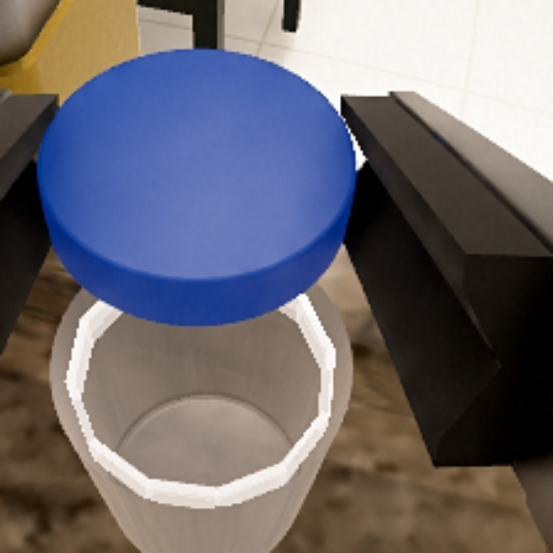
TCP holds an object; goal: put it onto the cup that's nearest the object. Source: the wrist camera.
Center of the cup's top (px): (201, 365)
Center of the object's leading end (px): (197, 196)
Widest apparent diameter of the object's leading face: 303 px
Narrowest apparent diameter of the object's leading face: 232 px
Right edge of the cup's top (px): (336, 361)
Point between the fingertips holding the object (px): (199, 153)
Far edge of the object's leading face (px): (193, 92)
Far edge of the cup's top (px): (197, 252)
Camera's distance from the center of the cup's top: 12.4 cm
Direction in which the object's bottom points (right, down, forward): [-0.02, 0.52, 0.85]

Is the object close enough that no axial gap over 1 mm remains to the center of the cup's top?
No
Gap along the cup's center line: 9.1 mm
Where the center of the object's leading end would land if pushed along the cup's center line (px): (198, 231)

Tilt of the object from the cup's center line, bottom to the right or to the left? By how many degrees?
1° left

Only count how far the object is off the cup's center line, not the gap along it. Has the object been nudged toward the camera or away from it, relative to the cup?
Away from it

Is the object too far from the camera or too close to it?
Too far from the camera, by 23.7 mm.

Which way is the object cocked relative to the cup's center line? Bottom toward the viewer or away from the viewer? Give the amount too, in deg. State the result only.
3° toward
